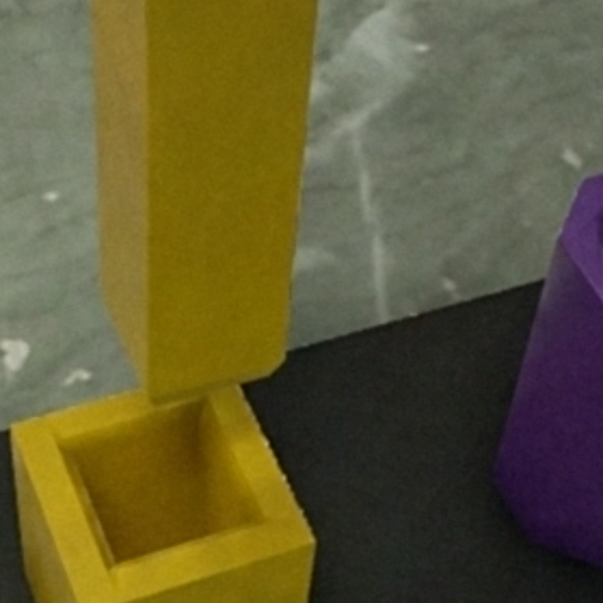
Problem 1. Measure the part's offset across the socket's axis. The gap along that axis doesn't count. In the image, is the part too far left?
No

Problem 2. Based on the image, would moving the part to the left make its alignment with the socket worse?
No

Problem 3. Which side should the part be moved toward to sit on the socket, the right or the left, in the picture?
left
